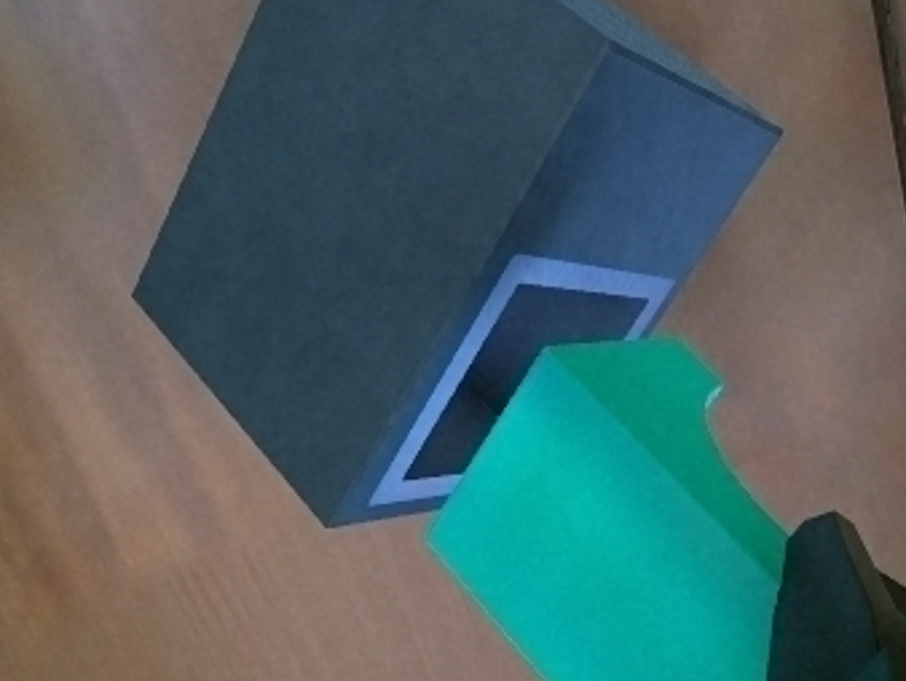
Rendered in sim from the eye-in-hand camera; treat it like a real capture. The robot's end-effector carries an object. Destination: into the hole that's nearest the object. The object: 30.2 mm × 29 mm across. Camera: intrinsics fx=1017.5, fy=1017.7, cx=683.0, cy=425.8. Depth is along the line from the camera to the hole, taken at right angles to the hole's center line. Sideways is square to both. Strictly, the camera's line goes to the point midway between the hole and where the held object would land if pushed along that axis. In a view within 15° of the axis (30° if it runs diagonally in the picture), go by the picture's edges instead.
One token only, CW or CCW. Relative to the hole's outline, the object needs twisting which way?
CW
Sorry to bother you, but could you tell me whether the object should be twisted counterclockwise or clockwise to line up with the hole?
Clockwise
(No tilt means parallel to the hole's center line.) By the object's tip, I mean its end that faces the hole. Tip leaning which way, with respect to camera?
Toward the camera.
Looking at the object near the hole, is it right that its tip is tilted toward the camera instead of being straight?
Yes
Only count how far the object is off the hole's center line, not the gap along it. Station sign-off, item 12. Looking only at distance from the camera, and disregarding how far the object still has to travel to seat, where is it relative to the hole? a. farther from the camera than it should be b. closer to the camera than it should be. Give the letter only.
b
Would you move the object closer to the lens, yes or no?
No
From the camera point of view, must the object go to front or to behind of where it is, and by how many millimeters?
To behind, 24.8 mm
